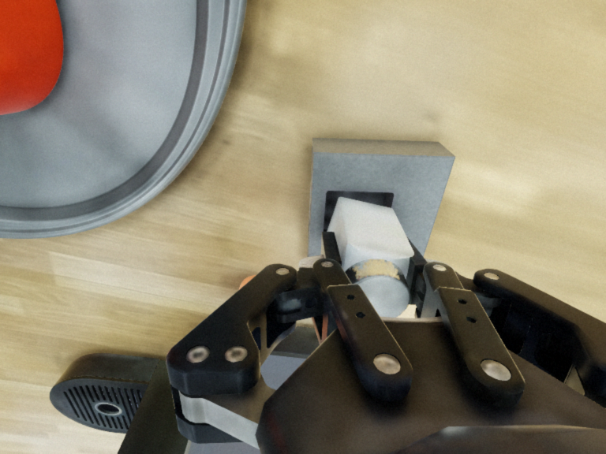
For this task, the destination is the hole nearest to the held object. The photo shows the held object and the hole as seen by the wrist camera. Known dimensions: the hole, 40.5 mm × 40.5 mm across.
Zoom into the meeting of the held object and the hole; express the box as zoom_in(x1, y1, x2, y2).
zoom_in(310, 130, 480, 300)
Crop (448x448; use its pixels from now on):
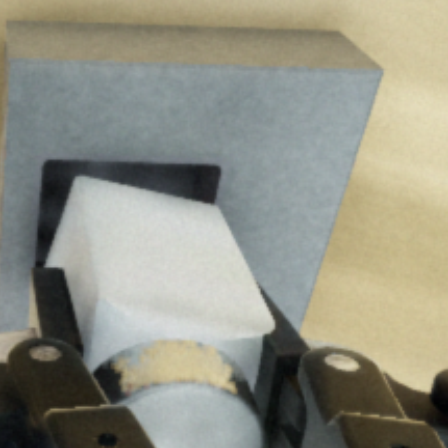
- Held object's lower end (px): [123, 250]
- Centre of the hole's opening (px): [121, 238]
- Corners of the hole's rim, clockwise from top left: [43, 159], [223, 165], [191, 307], [31, 302]
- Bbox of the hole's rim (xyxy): [31, 159, 223, 307]
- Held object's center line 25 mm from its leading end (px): [139, 313]
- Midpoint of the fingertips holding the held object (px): [136, 312]
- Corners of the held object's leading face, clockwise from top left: [75, 172], [220, 204], [166, 321], [34, 293]
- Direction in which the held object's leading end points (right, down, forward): [0.02, -0.54, 0.84]
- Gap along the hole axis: 2.2 mm
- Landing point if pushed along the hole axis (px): [122, 246]
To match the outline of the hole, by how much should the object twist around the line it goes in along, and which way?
Anticlockwise, 11.8°.
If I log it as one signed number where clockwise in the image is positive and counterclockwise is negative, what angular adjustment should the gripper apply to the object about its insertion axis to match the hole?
-11.8°
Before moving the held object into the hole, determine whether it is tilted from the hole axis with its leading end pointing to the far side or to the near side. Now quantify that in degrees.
Far side, 1.1 degrees
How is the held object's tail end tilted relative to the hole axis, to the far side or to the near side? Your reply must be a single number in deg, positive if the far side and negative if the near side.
-1.1
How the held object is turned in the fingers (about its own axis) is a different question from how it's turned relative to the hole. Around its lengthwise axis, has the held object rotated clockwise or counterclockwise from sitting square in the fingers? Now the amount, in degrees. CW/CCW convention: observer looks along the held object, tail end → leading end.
Clockwise, 12.3 degrees
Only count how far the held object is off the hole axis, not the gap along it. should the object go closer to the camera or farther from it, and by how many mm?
closer to the camera, 2.3 mm
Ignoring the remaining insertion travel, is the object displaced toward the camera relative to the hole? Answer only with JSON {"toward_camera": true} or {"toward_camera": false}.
{"toward_camera": false}
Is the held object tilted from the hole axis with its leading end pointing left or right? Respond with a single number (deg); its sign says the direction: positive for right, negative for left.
-0.3
